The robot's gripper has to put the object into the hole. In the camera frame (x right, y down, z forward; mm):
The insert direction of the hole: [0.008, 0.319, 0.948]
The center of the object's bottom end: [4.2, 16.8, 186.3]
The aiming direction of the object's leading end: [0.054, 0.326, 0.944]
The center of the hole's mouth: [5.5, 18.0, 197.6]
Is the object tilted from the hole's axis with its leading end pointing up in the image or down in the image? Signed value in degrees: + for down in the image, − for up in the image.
0
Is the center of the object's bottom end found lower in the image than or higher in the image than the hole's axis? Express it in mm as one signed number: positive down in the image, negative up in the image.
2.5
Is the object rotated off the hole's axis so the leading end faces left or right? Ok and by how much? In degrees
right, 3°
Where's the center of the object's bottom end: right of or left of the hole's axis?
left
